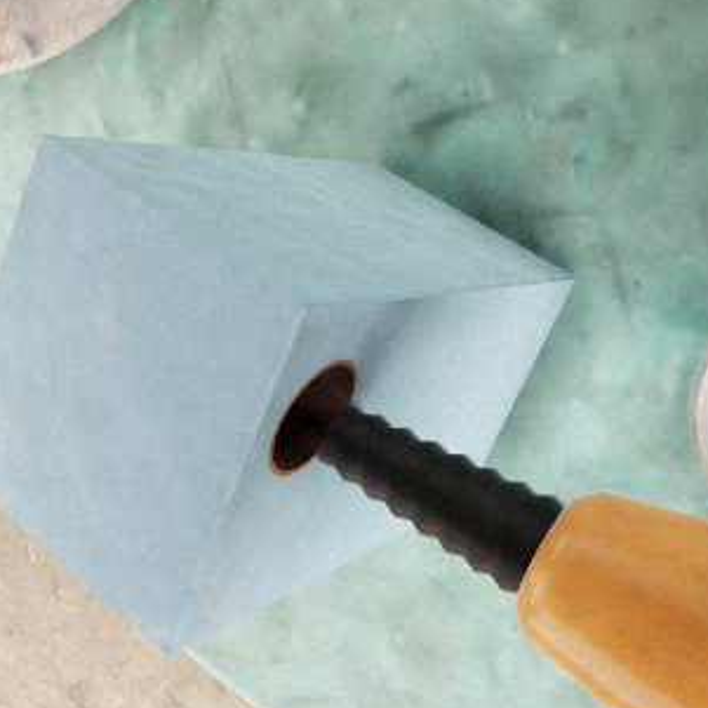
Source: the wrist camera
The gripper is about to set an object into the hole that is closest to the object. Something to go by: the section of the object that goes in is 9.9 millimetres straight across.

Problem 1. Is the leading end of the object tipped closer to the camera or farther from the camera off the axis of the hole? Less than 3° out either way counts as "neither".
neither
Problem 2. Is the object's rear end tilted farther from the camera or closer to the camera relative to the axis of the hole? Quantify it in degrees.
0°
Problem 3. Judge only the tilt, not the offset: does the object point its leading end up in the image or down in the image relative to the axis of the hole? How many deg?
Down, 3°
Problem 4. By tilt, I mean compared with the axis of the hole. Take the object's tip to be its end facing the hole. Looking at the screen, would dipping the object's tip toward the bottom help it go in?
No
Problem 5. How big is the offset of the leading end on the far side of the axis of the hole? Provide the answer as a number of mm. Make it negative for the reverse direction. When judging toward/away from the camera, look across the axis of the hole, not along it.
3.4
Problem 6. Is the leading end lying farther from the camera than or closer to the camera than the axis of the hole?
Farther
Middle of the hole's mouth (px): x=313, y=418
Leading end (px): x=334, y=431
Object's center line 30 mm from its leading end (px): x=611, y=589
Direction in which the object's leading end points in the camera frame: [-0.87, -0.45, 0.20]
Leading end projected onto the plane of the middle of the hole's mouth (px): x=326, y=425
